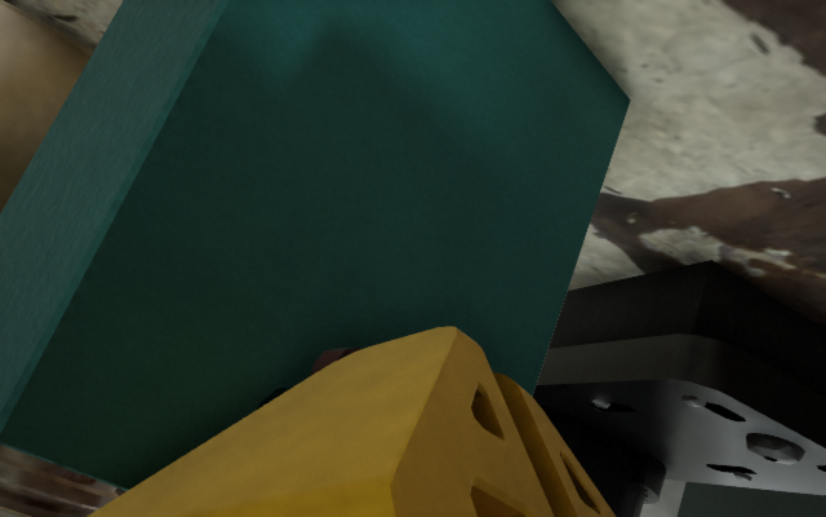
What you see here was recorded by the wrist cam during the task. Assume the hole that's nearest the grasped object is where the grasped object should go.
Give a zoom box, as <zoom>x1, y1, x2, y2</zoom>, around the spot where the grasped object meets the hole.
<zoom>120, 177, 460, 517</zoom>
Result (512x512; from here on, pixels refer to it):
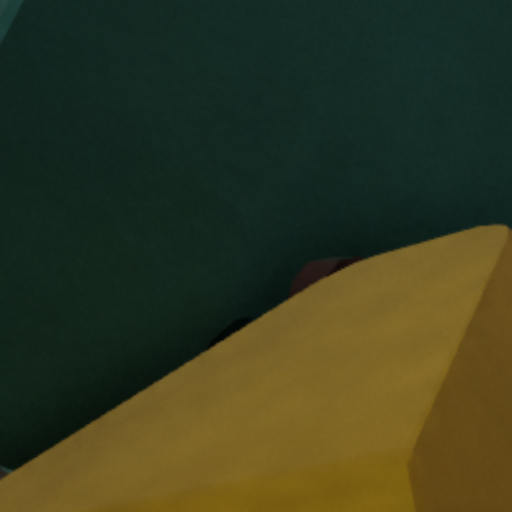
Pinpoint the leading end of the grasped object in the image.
(324, 315)
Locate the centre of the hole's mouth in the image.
(251, 381)
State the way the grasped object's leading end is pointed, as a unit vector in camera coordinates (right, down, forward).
[-0.80, 0.11, 0.59]
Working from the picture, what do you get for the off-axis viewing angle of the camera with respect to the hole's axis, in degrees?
38 deg
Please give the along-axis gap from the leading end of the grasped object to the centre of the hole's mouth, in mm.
5.9 mm
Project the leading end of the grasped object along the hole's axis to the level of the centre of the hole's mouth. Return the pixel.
(275, 305)
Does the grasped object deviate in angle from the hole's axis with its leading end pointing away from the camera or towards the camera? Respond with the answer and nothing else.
towards
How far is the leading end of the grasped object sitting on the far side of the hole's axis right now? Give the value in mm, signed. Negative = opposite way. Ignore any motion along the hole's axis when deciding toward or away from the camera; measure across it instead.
0.4
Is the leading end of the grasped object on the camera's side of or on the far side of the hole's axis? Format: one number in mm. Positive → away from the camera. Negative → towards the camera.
0.4
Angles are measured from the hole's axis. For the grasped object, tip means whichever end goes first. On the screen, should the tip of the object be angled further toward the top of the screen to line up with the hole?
Yes
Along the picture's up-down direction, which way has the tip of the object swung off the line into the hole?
Downward
